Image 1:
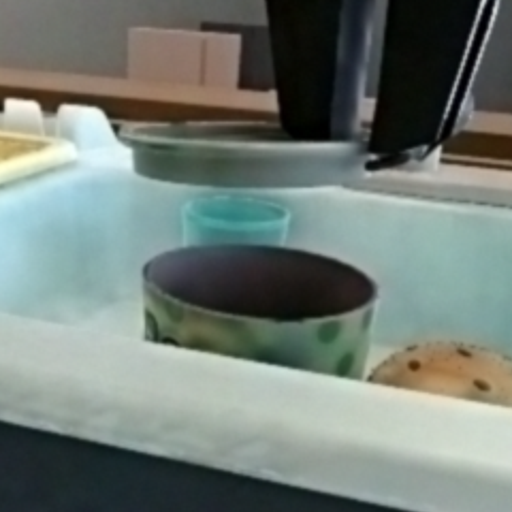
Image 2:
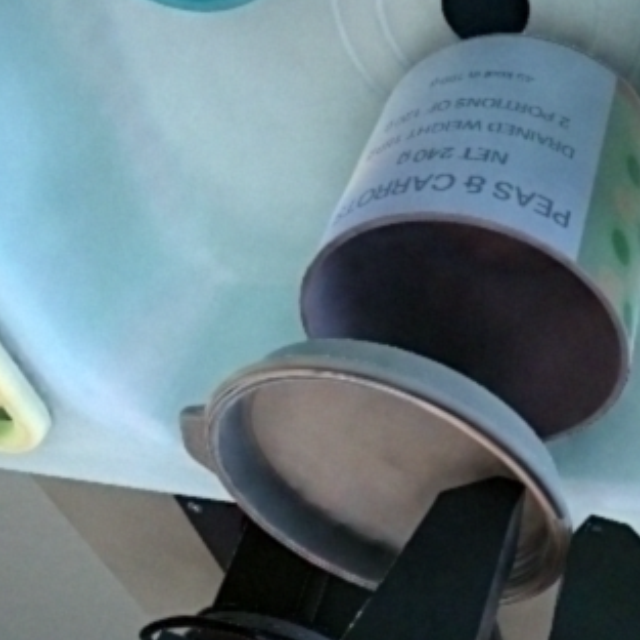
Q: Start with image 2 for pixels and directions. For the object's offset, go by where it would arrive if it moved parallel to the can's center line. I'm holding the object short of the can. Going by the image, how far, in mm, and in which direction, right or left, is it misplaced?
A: 4.4 mm, left
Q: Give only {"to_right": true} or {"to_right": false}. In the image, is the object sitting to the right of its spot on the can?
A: {"to_right": false}
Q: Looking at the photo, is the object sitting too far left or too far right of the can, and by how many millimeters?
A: Too far left, 4.4 mm
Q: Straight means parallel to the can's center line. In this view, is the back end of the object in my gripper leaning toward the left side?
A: Yes
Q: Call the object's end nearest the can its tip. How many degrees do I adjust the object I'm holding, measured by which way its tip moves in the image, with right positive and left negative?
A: -4°
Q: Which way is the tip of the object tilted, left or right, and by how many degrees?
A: Right, 4 degrees
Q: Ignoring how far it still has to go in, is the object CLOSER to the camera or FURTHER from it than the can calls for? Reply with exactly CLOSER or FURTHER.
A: FURTHER
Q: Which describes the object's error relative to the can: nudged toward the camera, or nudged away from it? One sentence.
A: It's nudged away from the camera.
